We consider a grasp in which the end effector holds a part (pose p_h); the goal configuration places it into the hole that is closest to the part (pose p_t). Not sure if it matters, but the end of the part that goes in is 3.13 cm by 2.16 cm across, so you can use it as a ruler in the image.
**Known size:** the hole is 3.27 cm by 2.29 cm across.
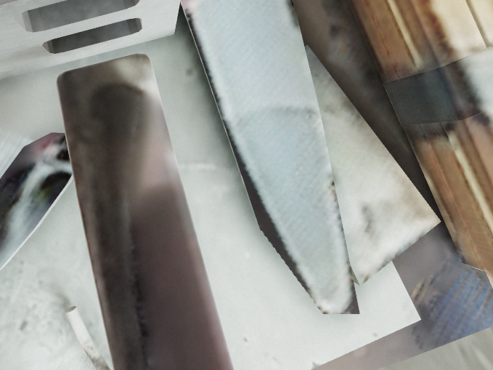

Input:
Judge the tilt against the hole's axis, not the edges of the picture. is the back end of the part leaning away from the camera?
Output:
no
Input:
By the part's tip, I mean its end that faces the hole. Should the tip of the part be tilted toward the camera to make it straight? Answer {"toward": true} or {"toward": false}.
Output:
{"toward": true}
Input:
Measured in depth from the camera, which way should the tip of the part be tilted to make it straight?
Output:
Toward the camera
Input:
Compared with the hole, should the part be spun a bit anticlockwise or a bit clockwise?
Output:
anticlockwise
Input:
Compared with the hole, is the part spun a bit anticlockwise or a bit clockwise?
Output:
clockwise
